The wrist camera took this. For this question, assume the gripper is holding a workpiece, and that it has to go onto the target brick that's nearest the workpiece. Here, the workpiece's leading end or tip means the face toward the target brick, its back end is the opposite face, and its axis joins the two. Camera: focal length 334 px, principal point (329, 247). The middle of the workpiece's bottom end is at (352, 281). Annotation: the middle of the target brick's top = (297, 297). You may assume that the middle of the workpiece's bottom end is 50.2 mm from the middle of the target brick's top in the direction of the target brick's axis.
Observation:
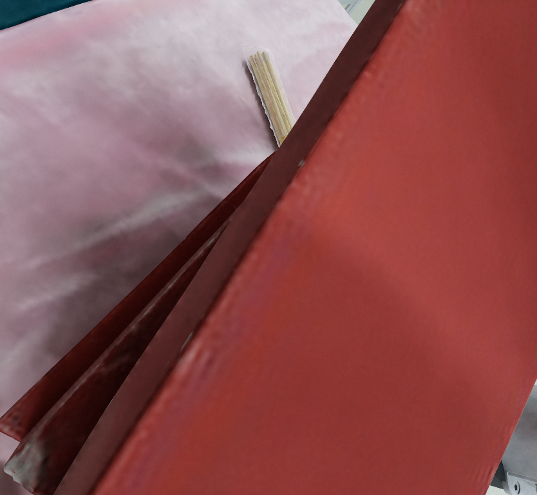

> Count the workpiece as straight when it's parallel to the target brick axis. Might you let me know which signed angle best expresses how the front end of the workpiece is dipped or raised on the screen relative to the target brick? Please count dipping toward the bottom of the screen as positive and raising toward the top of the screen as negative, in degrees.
-17°

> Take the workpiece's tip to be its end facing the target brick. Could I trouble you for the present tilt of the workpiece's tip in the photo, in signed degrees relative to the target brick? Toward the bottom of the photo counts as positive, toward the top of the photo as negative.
-17°

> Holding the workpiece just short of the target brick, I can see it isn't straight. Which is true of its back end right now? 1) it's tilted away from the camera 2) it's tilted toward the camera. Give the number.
2

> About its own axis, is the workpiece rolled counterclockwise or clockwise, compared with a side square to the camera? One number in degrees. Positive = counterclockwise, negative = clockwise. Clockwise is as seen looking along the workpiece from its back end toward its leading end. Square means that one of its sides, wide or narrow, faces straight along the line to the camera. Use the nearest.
-11

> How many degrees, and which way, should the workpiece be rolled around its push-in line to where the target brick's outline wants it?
11° clockwise.
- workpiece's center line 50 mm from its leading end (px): (428, 309)
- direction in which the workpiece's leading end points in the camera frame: [-0.42, -0.08, 0.91]
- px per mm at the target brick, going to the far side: 1.5
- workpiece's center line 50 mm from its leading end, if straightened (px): (447, 254)
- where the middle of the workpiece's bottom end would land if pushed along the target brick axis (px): (295, 298)
